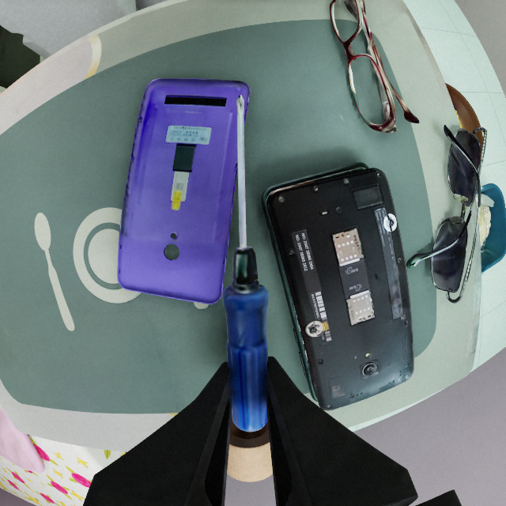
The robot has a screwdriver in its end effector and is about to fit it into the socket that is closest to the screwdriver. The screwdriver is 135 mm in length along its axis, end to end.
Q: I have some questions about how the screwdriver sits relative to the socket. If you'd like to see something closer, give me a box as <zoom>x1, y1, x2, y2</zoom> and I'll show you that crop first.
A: <zoom>150, 310, 330, 490</zoom>
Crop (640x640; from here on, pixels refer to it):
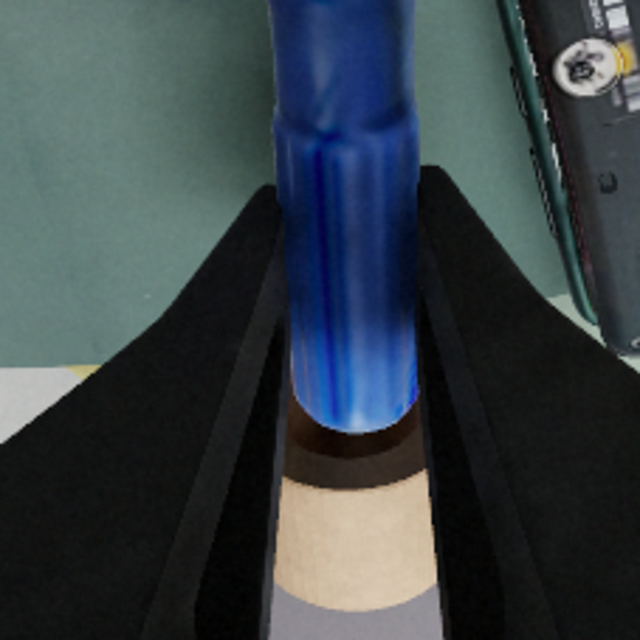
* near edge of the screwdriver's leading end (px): [359, 439]
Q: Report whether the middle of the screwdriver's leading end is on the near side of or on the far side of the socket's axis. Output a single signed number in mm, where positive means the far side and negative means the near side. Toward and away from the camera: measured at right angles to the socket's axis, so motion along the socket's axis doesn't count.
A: -9.2
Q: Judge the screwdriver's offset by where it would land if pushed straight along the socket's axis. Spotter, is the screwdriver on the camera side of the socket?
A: Yes
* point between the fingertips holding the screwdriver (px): [351, 212]
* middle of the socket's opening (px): [349, 408]
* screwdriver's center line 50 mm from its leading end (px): [343, 92]
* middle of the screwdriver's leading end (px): [357, 399]
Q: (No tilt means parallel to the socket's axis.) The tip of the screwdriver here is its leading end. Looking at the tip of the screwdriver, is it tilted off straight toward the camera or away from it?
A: Away
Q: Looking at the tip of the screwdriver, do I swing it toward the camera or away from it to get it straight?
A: Toward
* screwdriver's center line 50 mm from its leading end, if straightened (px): [343, 75]
